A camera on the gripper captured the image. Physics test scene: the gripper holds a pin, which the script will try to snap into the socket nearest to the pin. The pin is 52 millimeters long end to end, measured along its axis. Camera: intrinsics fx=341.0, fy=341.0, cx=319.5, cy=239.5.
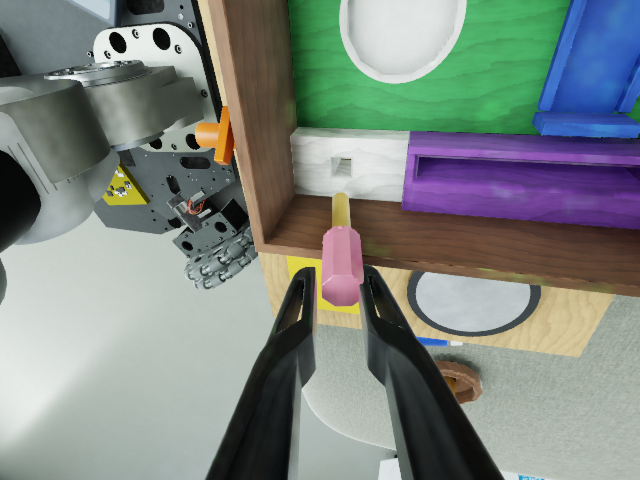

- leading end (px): [340, 196]
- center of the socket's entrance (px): [341, 168]
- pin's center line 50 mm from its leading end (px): [342, 286]

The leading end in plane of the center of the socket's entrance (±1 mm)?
no
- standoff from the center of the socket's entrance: 8.7 mm
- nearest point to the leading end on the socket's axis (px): [337, 178]
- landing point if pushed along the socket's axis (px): [344, 185]
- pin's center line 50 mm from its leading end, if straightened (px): [305, 286]

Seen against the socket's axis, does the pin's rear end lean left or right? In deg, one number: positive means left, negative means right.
-10.3

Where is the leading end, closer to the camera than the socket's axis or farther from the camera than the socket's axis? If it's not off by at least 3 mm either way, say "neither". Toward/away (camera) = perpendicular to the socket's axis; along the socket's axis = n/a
farther

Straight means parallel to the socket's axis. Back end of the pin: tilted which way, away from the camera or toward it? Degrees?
Toward the camera, 4.8°

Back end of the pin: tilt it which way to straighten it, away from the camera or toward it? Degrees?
Away from the camera, 4.8°
